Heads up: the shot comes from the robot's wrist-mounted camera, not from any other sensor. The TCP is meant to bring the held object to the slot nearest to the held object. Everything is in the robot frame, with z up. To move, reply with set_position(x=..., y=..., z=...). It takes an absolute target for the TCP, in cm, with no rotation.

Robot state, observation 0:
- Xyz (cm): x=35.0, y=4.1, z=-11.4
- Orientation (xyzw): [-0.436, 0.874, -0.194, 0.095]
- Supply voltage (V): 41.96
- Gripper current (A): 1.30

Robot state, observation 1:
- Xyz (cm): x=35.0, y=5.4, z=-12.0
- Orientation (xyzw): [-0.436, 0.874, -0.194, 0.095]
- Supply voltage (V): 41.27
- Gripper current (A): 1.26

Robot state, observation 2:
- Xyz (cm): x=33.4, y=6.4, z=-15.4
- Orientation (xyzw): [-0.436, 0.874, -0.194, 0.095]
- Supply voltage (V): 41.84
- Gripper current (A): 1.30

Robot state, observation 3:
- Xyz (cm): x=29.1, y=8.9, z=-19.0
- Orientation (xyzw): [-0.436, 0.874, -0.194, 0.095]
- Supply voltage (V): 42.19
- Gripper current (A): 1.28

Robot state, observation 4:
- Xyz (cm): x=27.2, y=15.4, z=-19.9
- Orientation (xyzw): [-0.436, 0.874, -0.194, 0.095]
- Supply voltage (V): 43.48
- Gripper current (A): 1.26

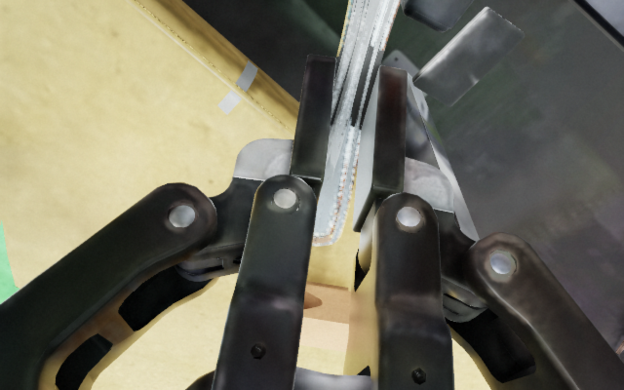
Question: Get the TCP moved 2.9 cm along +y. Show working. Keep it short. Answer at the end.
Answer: Now at x=27.2, y=15.4, z=-19.9
Move by x=0.0, y=2.9, z=0.0
x: 27.2 + 0.0 = 27.2
y: 15.4 + 2.9 = 18.3
z: -19.9 + 0.0 = -19.9
Final answer: set_position(x=27.2, y=18.3, z=-19.9)
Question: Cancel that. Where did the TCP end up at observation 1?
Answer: x=35.0, y=5.4, z=-12.0
